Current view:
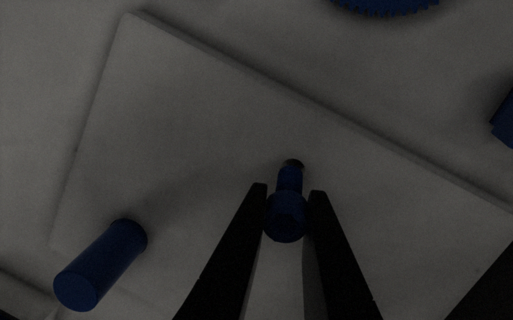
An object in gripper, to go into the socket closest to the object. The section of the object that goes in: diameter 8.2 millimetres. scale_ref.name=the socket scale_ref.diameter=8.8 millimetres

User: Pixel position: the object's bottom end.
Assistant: (290, 175)
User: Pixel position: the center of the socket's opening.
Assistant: (292, 171)
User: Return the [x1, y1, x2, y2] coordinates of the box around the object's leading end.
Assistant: [278, 164, 302, 186]
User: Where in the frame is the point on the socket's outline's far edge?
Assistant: (288, 182)
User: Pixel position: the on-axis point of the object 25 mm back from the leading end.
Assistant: (285, 216)
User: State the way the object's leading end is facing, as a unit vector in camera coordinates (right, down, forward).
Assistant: [0.12, -0.42, 0.90]
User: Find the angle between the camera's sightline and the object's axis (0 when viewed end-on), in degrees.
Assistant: 27 deg
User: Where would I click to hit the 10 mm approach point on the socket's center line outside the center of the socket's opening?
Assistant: (289, 181)
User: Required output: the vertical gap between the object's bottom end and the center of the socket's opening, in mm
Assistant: 9 mm
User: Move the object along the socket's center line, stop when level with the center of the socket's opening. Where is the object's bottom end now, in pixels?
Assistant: (293, 166)
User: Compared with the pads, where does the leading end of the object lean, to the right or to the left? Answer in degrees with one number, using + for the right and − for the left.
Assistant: 4
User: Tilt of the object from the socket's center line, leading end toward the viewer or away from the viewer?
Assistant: toward
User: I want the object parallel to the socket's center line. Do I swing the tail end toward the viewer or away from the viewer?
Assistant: toward
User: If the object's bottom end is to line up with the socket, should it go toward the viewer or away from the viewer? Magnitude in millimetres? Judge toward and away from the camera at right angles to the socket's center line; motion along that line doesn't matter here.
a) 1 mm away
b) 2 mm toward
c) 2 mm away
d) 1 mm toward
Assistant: c
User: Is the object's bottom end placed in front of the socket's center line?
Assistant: yes
